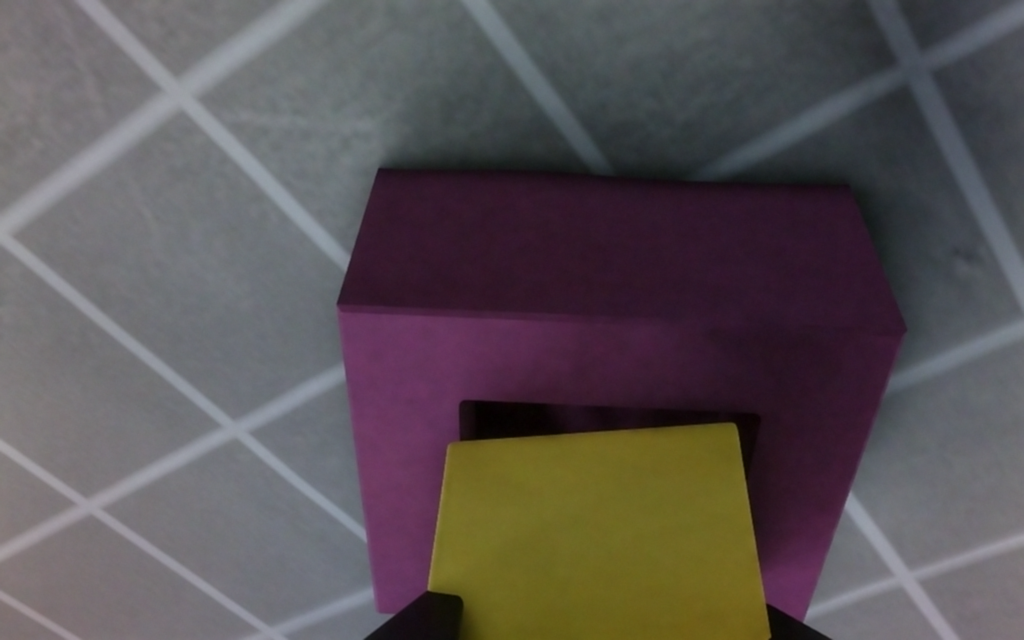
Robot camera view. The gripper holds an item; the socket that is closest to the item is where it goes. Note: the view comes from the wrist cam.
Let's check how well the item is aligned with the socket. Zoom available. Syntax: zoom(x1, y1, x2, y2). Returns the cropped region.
zoom(410, 120, 930, 640)
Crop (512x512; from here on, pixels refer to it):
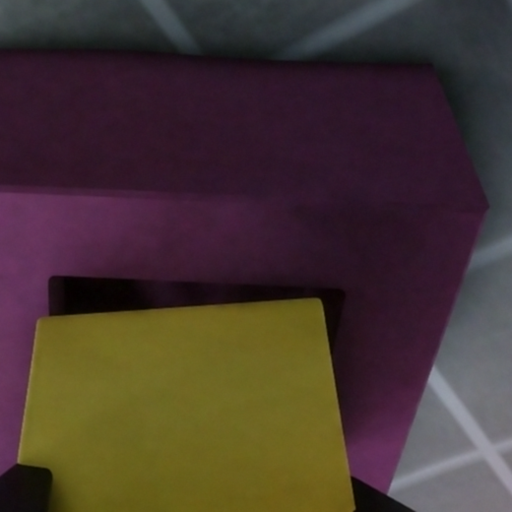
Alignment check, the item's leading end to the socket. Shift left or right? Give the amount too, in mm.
0.7 mm left
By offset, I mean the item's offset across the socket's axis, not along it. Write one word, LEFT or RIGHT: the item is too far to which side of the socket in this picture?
RIGHT
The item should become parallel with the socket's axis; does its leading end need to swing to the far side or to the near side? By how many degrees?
3° to the far side
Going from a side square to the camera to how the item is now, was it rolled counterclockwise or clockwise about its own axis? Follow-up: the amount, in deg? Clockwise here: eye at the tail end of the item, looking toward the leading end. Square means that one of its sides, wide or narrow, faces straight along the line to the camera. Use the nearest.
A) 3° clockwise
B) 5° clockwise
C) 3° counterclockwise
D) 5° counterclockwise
D
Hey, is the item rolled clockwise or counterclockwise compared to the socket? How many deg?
10° counterclockwise
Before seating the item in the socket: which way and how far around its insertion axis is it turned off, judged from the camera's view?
counterclockwise 10°
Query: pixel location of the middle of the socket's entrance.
(188,381)
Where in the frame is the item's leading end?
(194,393)
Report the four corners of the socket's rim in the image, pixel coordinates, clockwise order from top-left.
(47,275), (351,289), (305,471), (53,457)
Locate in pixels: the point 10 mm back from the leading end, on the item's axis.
(195,460)
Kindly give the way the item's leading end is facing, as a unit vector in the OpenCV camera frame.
[0.06, -0.67, 0.74]
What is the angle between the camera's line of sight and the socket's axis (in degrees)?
50
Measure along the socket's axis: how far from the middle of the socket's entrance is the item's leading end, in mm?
2.0 mm
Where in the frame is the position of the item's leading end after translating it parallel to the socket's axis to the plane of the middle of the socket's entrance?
(193,381)
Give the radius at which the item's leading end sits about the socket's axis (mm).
0.7
